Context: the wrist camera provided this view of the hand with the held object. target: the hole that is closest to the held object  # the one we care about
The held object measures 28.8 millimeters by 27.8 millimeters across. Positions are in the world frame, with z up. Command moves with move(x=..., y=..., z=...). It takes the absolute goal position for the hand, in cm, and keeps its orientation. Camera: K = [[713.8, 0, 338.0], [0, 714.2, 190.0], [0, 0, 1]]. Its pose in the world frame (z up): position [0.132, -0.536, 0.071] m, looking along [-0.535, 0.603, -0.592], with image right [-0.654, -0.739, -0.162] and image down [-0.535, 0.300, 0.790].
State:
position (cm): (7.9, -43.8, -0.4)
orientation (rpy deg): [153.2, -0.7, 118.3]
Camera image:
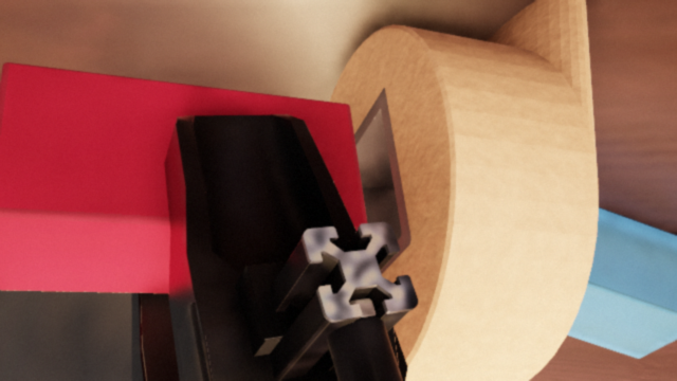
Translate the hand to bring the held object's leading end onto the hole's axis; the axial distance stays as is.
move(x=7.7, y=-43.2, z=-0.8)
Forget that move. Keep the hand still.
move(x=7.9, y=-43.8, z=-0.4)
